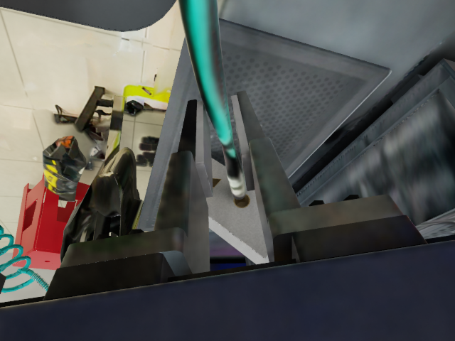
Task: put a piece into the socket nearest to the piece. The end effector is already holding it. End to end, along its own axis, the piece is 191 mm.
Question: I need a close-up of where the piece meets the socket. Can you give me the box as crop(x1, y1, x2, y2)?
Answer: crop(190, 160, 290, 260)
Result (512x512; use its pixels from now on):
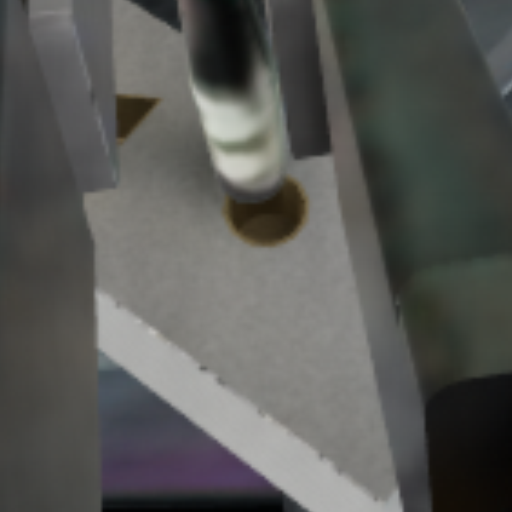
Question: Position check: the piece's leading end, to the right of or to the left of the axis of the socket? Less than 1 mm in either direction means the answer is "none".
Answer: left
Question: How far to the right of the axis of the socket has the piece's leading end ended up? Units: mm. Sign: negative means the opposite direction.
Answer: -2
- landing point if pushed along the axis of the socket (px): (253, 188)
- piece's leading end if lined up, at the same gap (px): (264, 190)
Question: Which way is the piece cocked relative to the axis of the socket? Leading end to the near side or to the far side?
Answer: far side
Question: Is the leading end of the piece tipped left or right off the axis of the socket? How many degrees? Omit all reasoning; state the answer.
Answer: 1° right
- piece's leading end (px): (251, 171)
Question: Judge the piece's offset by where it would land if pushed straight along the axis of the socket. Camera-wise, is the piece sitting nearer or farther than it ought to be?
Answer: farther
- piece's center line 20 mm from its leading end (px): (242, 110)
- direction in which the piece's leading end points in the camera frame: [0.10, 0.50, 0.86]
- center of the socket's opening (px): (265, 207)
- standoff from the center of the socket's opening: 6 mm
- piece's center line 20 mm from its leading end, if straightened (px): (244, 106)
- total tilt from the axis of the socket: 2°
